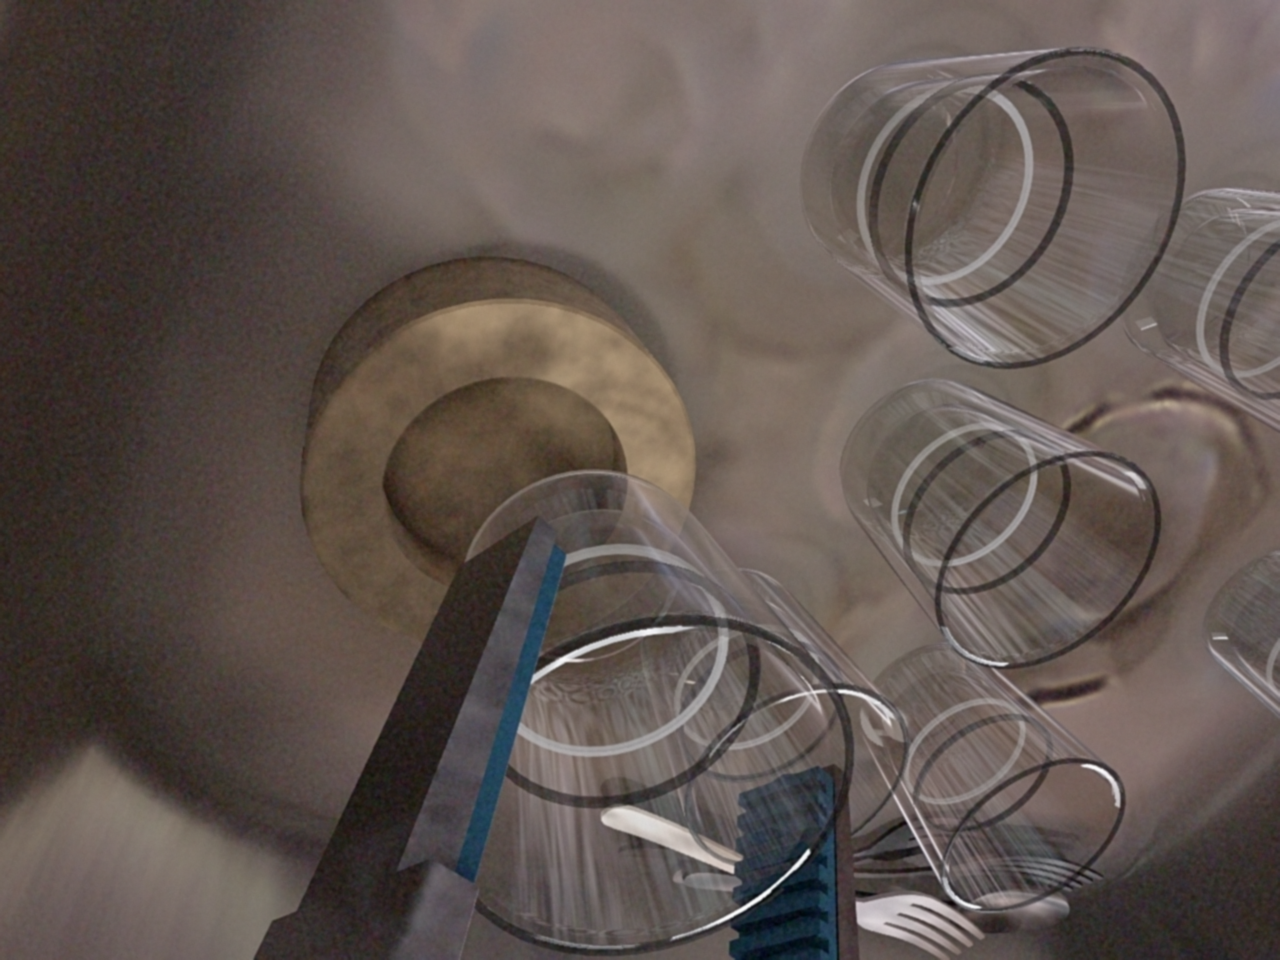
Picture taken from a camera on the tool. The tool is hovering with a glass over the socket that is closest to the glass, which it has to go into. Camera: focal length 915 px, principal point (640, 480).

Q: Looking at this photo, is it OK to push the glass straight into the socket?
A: No. Swing the glass's rear end 2° right and 4° away from the camera, pivoting on its leading end. Move the glass 8.7 mm left and 9.9 mm towards the camera. Then push it straight in.
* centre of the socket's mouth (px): (509, 492)
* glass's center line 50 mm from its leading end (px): (638, 749)
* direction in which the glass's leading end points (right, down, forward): [-0.21, -0.40, 0.89]
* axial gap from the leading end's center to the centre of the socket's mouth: 24.6 mm
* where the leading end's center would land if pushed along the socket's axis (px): (561, 517)
